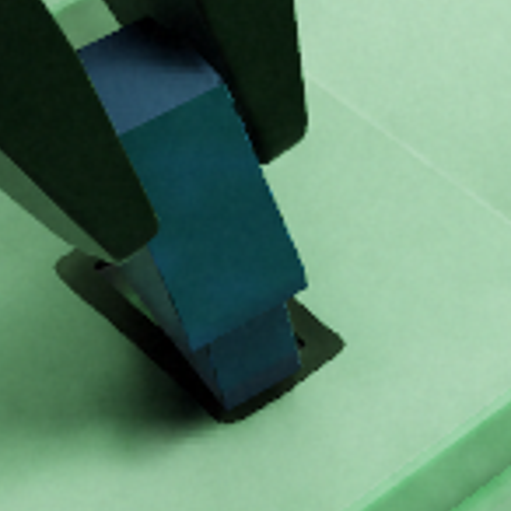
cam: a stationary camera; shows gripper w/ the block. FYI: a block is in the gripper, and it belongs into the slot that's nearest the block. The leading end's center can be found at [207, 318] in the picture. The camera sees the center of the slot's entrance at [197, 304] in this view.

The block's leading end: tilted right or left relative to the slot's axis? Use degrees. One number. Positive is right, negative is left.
3
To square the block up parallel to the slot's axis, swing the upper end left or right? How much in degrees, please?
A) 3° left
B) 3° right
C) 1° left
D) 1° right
B
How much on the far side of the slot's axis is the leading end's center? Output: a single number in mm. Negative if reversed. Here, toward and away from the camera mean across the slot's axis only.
-3
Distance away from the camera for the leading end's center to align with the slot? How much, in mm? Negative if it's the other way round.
3
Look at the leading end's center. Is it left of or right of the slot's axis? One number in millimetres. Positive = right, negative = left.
1
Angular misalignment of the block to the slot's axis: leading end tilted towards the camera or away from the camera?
away
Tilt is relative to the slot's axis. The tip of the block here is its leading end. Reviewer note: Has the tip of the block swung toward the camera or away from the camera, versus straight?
The tip has swung 2° away from the camera.
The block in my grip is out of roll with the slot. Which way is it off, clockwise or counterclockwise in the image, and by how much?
Clockwise, by 8°.
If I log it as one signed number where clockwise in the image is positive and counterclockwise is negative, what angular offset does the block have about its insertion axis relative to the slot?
8°
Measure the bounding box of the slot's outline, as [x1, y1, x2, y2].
[89, 221, 309, 396]
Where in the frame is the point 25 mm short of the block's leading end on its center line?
[133, 82]
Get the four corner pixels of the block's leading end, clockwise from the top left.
[117, 269], [189, 231], [303, 369], [227, 413]
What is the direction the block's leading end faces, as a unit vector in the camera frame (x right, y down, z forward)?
[0.08, 0.65, 0.76]
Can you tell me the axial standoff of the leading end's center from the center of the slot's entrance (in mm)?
2 mm
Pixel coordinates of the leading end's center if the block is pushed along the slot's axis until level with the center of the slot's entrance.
[211, 333]
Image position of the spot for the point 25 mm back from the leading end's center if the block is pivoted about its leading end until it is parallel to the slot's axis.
[153, 70]
